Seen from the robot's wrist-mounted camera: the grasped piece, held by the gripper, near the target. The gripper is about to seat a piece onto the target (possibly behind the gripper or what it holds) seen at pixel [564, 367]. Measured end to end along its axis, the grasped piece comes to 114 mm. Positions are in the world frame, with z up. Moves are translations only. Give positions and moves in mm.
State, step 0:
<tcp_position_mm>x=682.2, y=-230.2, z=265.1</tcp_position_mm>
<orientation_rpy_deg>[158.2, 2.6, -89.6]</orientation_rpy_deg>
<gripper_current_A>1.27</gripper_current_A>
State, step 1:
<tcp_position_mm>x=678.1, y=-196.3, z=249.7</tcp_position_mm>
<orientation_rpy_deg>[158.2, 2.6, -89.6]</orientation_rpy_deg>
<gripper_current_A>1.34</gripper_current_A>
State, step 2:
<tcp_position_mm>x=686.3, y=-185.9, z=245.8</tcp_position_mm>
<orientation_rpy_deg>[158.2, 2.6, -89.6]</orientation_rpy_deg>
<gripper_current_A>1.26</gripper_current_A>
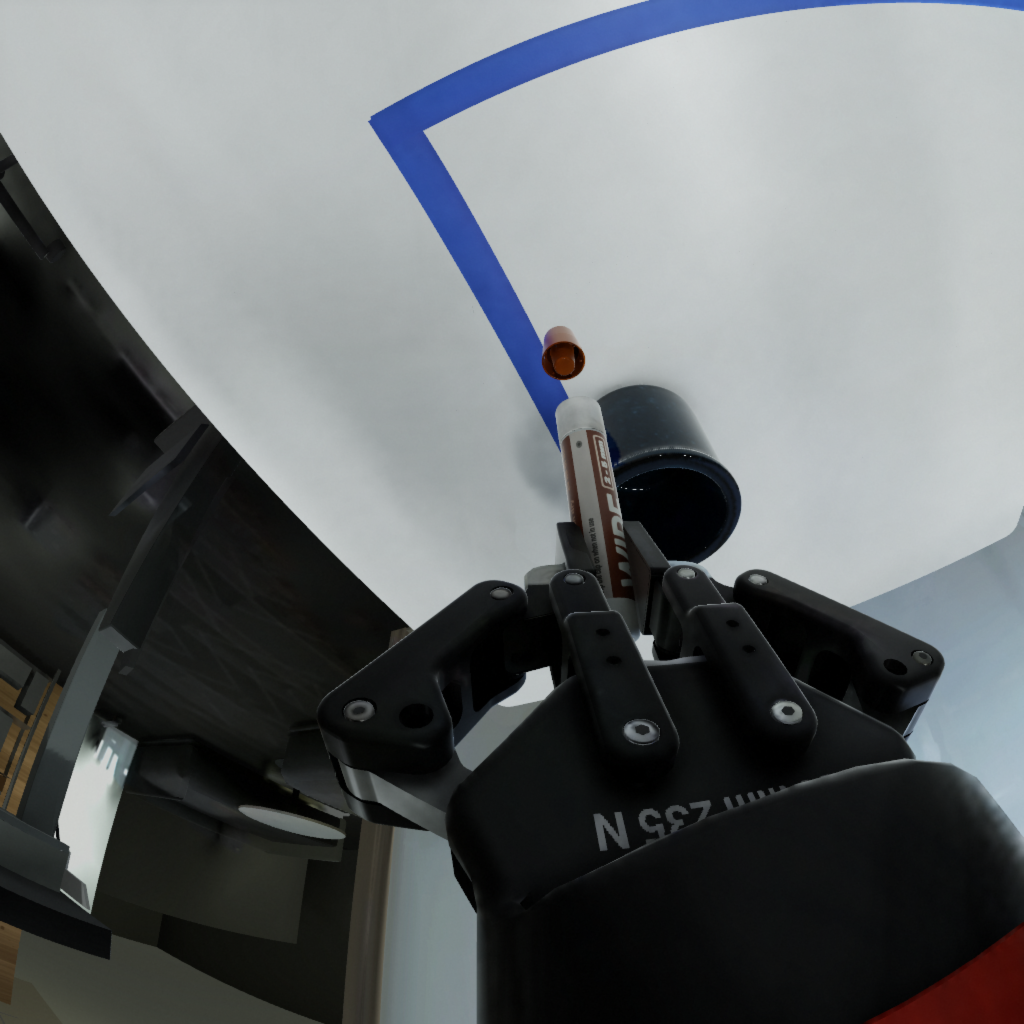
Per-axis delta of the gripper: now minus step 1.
x=8.2, y=10.4, z=-3.9
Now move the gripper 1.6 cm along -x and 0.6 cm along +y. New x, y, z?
x=670.3, y=-179.9, z=245.8
